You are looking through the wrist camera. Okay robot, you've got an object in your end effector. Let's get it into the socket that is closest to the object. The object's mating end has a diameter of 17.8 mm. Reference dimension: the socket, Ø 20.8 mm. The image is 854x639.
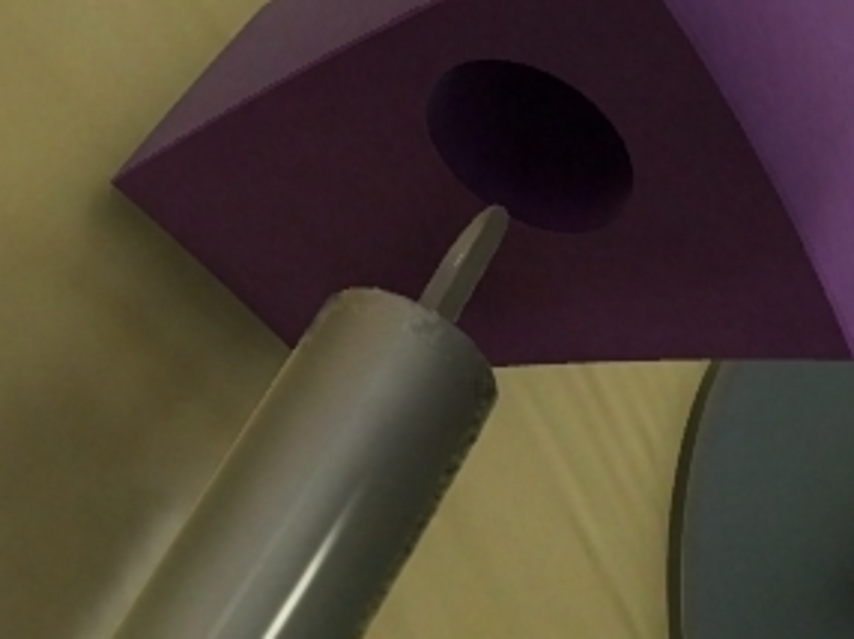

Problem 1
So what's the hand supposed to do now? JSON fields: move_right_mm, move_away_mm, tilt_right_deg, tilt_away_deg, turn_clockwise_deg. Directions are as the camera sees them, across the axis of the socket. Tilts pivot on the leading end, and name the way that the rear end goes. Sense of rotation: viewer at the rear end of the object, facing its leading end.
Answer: {"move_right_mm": -0.2, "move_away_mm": -8.2, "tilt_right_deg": -1, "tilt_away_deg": -1, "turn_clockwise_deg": 0}
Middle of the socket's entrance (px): x=527, y=150
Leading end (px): x=491, y=214
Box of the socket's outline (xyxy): [425, 59, 633, 233]
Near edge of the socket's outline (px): x=567, y=83
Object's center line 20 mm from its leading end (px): x=404, y=364
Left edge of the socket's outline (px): x=429, y=92
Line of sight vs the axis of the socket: 47°
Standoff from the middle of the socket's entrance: 3 mm
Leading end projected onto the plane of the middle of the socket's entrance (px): x=501, y=197
